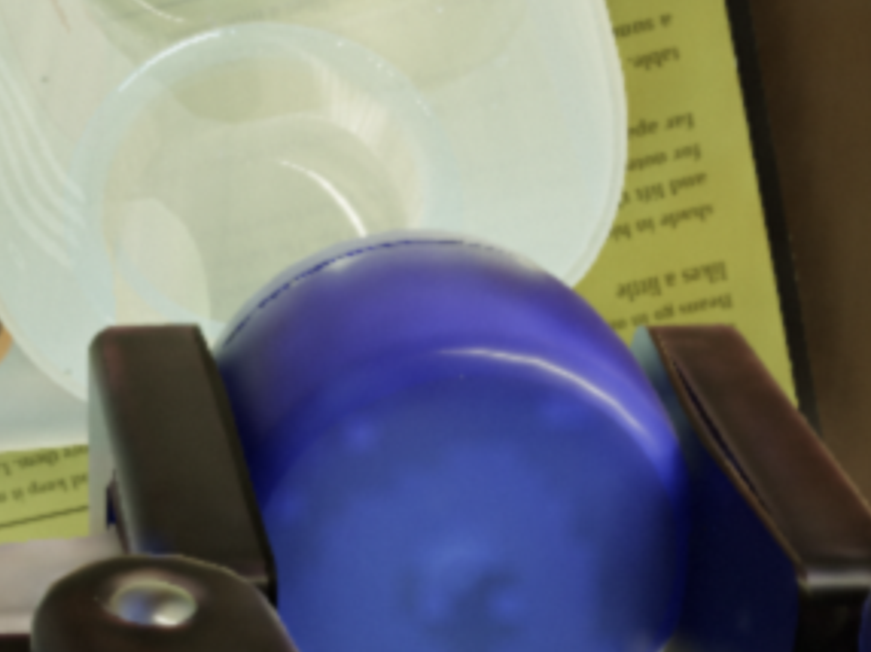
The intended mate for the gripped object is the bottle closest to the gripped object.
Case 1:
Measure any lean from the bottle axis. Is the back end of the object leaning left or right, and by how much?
Right, 7.3°

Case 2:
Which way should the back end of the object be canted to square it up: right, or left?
It should be canted left.

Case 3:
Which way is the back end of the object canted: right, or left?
It's canted right.

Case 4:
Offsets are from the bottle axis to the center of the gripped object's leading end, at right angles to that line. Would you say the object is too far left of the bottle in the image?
No

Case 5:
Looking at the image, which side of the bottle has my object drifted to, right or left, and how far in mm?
Right, 9.2 mm

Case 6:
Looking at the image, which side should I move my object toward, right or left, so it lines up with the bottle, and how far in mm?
Left, 9.2 mm

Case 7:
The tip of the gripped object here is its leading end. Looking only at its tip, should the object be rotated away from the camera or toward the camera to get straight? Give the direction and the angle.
Toward the camera, 1.9°

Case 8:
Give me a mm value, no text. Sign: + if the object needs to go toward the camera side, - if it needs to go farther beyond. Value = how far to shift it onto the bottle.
-3.1
